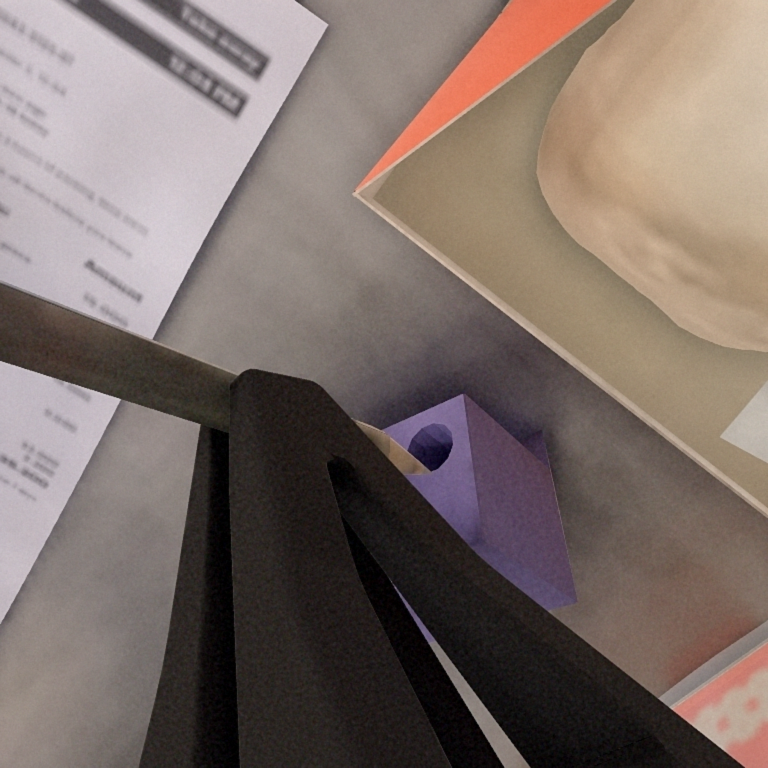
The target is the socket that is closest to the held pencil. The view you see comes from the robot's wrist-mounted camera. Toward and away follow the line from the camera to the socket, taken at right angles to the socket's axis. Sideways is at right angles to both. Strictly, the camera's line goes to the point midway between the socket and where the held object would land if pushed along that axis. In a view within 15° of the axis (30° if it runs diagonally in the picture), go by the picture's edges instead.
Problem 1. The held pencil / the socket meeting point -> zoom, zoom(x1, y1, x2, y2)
zoom(350, 380, 580, 610)
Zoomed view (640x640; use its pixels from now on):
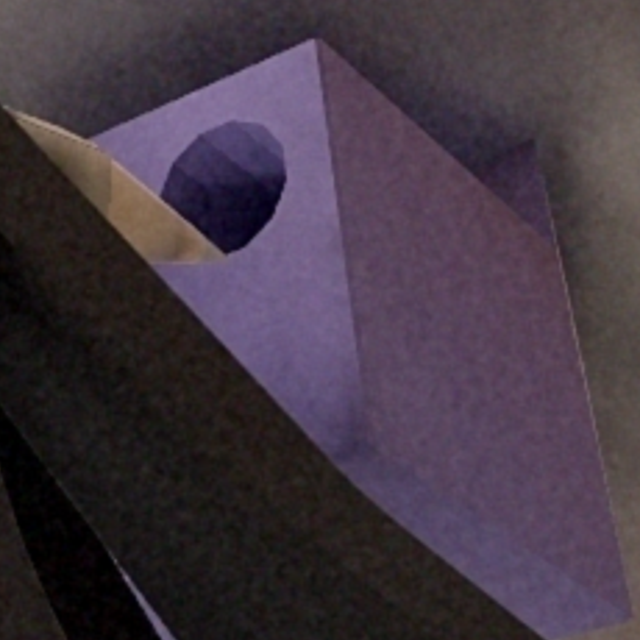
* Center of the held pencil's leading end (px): [233, 261]
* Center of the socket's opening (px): [221, 189]
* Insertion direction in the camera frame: [0.59, 0.47, 0.65]
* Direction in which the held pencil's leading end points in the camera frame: [0.65, 0.30, 0.69]
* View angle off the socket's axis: 43°
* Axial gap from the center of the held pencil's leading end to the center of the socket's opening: 6.0 mm
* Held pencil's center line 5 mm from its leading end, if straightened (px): [188, 229]
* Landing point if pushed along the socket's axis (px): [284, 298]

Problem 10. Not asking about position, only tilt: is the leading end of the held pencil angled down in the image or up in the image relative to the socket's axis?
Up

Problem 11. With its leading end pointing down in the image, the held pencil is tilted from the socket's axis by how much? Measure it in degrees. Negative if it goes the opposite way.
-10

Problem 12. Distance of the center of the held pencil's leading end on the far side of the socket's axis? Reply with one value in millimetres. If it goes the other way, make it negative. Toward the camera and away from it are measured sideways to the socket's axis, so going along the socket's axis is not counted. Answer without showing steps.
-10.2

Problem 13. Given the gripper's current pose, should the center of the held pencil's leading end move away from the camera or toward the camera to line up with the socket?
Away
